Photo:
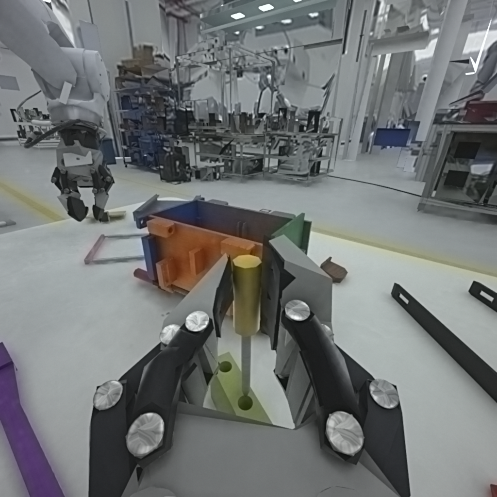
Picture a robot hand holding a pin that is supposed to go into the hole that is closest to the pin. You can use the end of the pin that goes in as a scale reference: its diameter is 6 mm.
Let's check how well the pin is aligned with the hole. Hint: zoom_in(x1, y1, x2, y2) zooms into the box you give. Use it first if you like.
zoom_in(200, 370, 300, 470)
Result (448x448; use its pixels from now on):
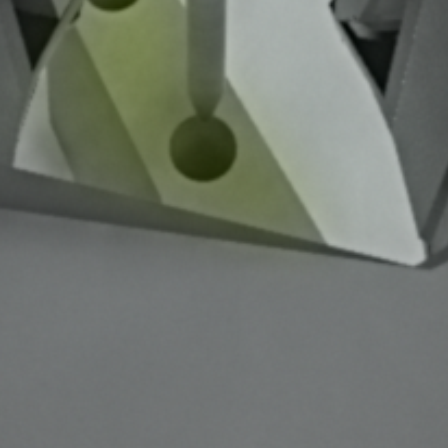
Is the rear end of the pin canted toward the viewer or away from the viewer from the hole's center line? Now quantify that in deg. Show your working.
If it were straight, the pin would be seen about 34° from end-on
It's seen about 35° from end-on
Its rear end leans 35 - 34 = 1° away from the viewer, so its lower end points toward the viewer
So: Away, 1 degree
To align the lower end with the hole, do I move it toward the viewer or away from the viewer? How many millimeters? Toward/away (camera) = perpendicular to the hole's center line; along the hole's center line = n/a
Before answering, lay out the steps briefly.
Lower end at [205, 117], hole at [203, 147]
Gap along the axis ≈ 1.5 mm
Pushed straight in, it lands at [204, 123]
Its miss has a component of 24.2 px away from the viewer
Scale that way ≈ 6.47 px/mm
Offset = 24.2 / 6.47 = 3.7 mm
So: Toward, 3.7 mm
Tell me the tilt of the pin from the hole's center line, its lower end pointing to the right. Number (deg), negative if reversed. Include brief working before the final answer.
Lower end at [205, 117]
20 mm back along its center line: [205, 25]
If it were straight, that would be at [208, 28]
The difference has a component of 2.3 px to the left
At about 6.9 px/mm, that's 2.3 / 6.9 = 0.3 mm
Its rear end leans asin(0.3 / 20) = 1° that way, so its lower end points to the right
So: 1
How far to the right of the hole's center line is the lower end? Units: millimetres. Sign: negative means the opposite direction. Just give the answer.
0.1
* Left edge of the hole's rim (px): [168, 146]
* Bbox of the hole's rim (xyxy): [169, 114, 237, 182]
